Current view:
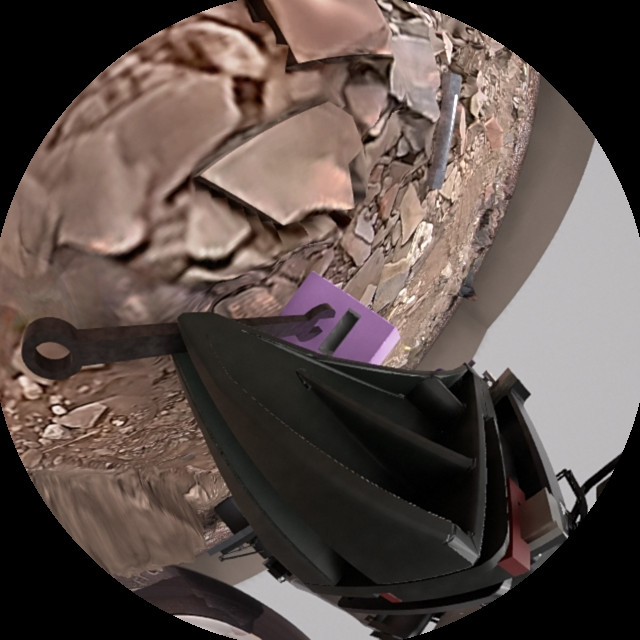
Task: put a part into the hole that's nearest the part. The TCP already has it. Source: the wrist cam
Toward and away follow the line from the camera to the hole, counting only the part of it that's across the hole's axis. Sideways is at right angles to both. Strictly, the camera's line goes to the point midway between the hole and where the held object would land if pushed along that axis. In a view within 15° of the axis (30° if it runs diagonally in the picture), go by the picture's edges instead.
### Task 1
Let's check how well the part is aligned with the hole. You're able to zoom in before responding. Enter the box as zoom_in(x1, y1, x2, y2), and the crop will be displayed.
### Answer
zoom_in(230, 220, 410, 400)
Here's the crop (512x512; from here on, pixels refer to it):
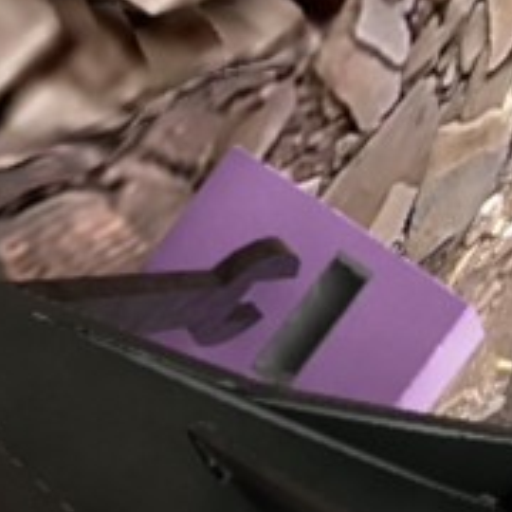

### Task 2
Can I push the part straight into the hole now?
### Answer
Not yet. Tilt the part's back end 19.2° toward the top of the picture, pivoting on its leading end. Twist it 11.1° anticlockwise, as seen from its back end. Shift the part 1.7 mm toward the bottom of the picture and 3.6 mm toward the viewer. Then guide it straight in.
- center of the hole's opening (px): (311, 322)
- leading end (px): (273, 290)
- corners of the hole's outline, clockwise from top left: (335, 256), (368, 279), (285, 388), (255, 362)
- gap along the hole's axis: 15.2 mm
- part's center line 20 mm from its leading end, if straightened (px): (226, 261)
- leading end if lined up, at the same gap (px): (284, 306)
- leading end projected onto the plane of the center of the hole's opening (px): (301, 306)
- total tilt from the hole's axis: 19.3°
